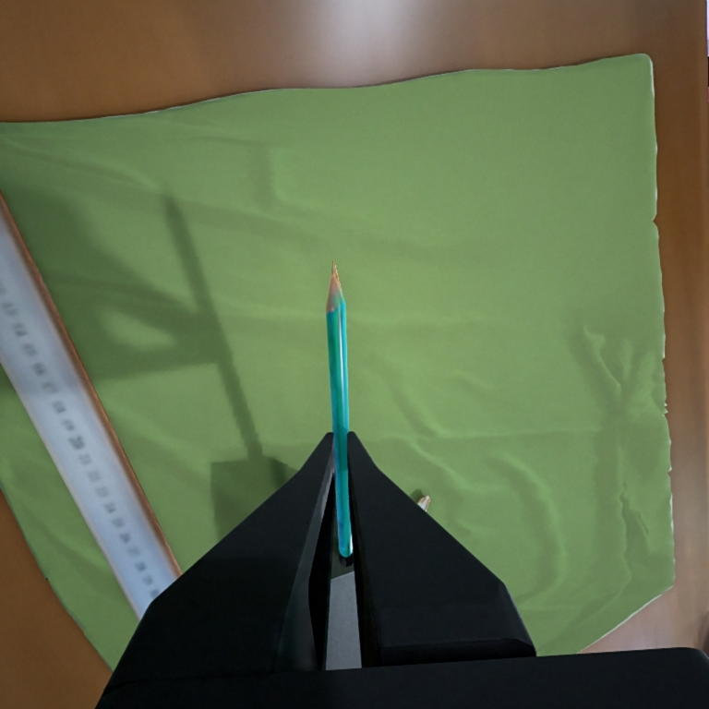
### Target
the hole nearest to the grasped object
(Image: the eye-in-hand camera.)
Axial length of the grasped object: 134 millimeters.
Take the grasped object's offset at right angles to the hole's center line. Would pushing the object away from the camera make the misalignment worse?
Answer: Yes

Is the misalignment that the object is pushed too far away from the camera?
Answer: Yes

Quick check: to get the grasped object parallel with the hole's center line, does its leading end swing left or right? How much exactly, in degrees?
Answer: Left, 1°

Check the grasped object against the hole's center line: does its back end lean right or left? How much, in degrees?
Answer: Left, 1°

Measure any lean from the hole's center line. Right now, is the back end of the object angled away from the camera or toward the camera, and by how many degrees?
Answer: Toward the camera, 13 degrees
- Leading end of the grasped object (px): (345,550)
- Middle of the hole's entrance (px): (346,558)
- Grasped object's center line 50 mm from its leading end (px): (342,470)
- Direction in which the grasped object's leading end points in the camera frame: [0.02, 0.93, 0.36]
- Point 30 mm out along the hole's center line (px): (344,501)
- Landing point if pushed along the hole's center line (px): (345,555)
